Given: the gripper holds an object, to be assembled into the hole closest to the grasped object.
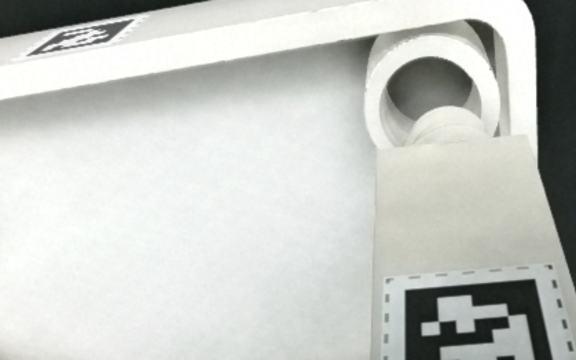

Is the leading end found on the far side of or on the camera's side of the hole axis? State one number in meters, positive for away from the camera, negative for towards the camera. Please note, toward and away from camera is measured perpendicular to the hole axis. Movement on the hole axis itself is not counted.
+0.0075
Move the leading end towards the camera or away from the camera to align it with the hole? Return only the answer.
Towards
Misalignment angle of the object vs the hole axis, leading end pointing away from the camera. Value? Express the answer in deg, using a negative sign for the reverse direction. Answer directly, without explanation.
-6
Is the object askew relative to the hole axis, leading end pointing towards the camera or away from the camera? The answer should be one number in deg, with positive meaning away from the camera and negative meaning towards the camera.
-6
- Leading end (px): (447, 144)
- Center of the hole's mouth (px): (430, 111)
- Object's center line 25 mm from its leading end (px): (455, 203)
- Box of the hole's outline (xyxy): [379, 57, 481, 160]
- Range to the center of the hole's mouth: 15.2 cm
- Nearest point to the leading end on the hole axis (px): (431, 115)
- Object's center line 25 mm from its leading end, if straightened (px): (455, 193)
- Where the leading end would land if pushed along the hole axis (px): (447, 140)
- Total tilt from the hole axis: 6°
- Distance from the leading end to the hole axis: 0.0081 m
